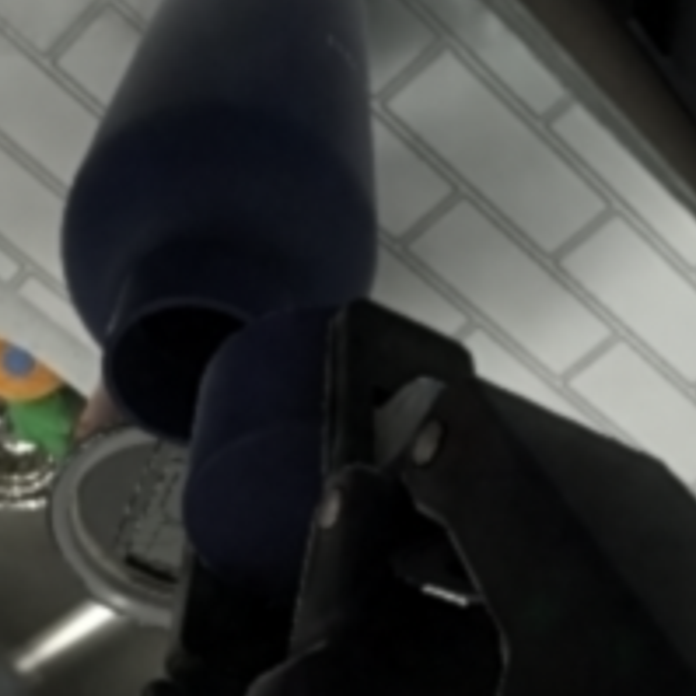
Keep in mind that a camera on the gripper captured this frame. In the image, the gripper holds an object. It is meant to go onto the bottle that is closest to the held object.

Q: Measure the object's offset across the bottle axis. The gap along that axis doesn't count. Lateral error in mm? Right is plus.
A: 23.9 mm

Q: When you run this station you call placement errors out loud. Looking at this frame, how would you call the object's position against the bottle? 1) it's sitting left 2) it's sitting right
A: 2

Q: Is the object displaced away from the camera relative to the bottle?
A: No

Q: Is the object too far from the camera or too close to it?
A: Too close to the camera, by 16.7 mm.

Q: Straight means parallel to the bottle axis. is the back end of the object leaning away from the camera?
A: yes
